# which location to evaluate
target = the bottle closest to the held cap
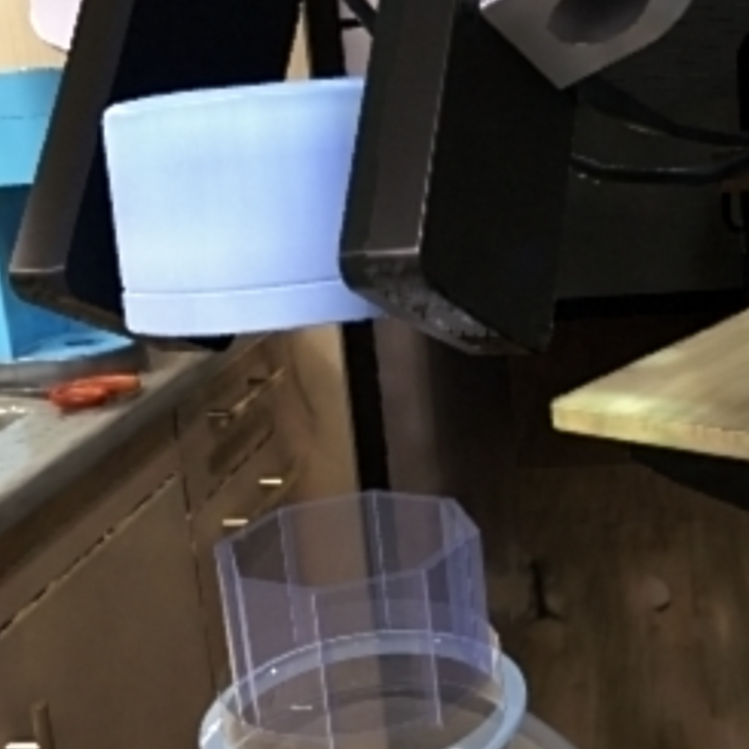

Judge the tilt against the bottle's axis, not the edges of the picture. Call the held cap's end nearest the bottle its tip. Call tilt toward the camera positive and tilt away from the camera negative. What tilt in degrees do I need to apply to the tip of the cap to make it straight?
-5°
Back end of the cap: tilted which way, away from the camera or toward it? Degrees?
Away from the camera, 5°
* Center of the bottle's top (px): [346, 537]
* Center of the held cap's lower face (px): [307, 306]
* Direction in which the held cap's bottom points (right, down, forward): [0.10, 0.99, 0.13]
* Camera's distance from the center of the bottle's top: 12.2 cm
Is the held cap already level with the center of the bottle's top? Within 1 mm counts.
No
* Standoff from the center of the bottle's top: 22.3 mm
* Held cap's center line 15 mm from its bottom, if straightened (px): [287, 135]
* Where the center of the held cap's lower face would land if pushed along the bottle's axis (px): [335, 544]
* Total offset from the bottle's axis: 1.7 mm
